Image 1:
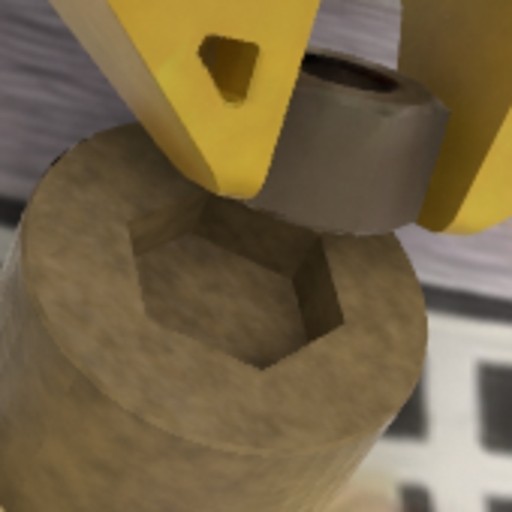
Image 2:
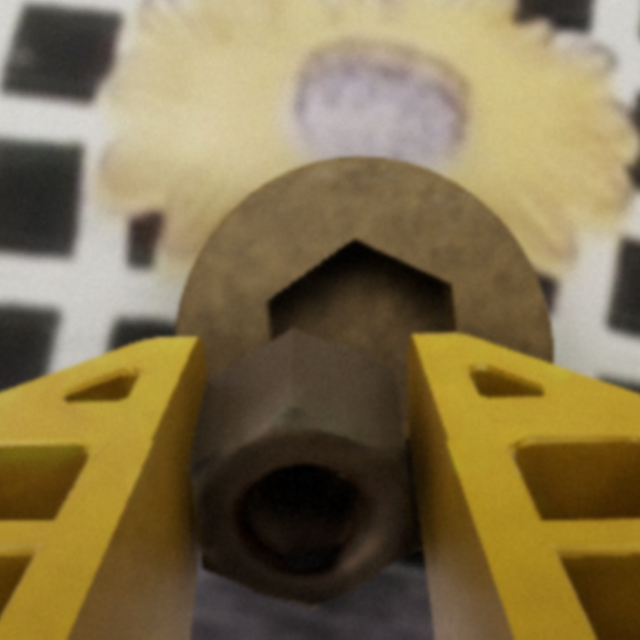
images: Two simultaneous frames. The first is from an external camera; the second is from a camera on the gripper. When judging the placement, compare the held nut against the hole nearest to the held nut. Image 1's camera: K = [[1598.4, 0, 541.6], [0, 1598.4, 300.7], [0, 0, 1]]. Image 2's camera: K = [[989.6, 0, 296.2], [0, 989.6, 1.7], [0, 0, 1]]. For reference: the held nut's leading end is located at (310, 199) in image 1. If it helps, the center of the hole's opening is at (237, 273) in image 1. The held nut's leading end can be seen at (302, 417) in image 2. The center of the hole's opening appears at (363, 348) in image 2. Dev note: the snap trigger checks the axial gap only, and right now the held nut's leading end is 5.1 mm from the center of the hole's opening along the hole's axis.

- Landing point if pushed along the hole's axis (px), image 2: (302, 409)
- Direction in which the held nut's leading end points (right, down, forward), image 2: [0.01, -0.26, 0.97]
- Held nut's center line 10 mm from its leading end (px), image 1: (336, 101)
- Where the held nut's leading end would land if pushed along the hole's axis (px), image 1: (291, 233)
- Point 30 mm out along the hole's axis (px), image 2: (385, 389)
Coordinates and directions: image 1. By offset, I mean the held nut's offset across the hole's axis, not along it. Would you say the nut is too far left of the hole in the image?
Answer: No
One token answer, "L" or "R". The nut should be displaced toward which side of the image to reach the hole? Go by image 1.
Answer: L
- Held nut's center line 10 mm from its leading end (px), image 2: (302, 493)
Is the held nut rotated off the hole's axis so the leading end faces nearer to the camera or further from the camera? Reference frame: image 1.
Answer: Nearer
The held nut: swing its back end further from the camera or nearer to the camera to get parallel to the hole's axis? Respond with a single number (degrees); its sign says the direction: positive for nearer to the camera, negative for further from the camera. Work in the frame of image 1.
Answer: +25
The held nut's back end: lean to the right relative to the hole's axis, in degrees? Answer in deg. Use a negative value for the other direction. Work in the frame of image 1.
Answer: -14
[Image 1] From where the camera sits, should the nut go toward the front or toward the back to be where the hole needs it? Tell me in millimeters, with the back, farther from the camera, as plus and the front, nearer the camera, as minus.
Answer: -8.3 mm
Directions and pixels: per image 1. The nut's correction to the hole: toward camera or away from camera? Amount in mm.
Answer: Toward camera, 8.3 mm.
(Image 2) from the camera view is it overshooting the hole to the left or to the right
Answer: to the left
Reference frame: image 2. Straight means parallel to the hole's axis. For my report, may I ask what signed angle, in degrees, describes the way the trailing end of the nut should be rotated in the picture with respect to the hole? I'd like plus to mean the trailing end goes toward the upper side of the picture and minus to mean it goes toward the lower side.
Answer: +29°
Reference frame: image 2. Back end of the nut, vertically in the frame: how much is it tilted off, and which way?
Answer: 29°, down
